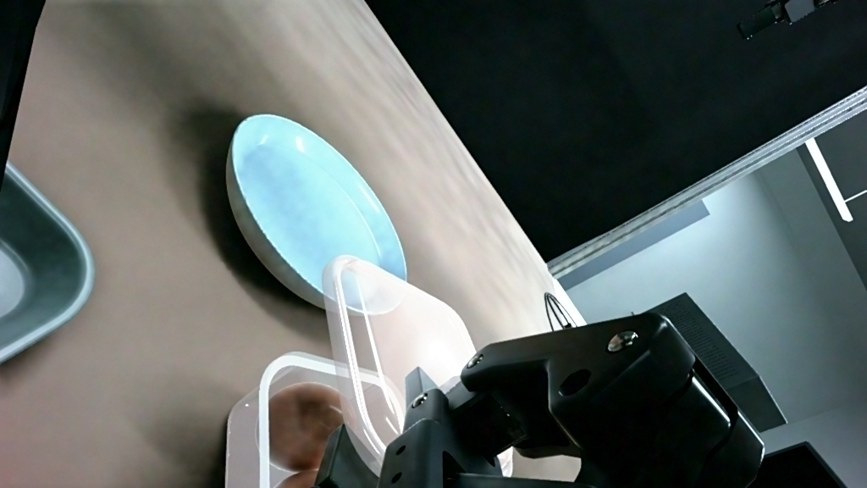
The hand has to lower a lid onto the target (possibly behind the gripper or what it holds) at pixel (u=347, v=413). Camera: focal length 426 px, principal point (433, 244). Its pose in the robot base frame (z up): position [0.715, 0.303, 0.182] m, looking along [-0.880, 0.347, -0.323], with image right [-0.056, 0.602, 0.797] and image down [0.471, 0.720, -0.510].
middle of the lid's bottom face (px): (417, 369)
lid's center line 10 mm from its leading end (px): (434, 358)
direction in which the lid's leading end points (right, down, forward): [-0.75, 0.59, 0.29]
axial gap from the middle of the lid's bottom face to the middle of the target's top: 39.8 mm
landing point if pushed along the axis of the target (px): (353, 403)
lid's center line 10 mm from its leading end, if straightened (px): (435, 360)

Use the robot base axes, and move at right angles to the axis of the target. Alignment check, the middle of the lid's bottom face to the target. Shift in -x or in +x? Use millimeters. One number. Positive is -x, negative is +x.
-7.0

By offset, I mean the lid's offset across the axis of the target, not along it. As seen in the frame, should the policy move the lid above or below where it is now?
Below

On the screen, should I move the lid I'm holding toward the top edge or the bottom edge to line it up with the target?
bottom

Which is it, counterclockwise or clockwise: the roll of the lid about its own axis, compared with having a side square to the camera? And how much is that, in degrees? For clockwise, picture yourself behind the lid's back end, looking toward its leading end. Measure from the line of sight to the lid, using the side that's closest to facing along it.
30° clockwise

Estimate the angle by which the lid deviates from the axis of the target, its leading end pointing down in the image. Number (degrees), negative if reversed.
6

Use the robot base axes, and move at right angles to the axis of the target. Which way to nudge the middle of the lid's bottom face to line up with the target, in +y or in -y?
-y

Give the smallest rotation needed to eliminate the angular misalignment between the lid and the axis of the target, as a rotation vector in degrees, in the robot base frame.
[-4, 4, 0]

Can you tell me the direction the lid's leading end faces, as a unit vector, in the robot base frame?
[0.06, 0.08, -1.00]

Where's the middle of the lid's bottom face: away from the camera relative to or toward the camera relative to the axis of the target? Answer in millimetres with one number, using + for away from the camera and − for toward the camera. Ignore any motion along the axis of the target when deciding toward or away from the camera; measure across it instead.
6.6

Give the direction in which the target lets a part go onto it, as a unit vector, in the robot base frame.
[0.00, 0.00, -1.00]
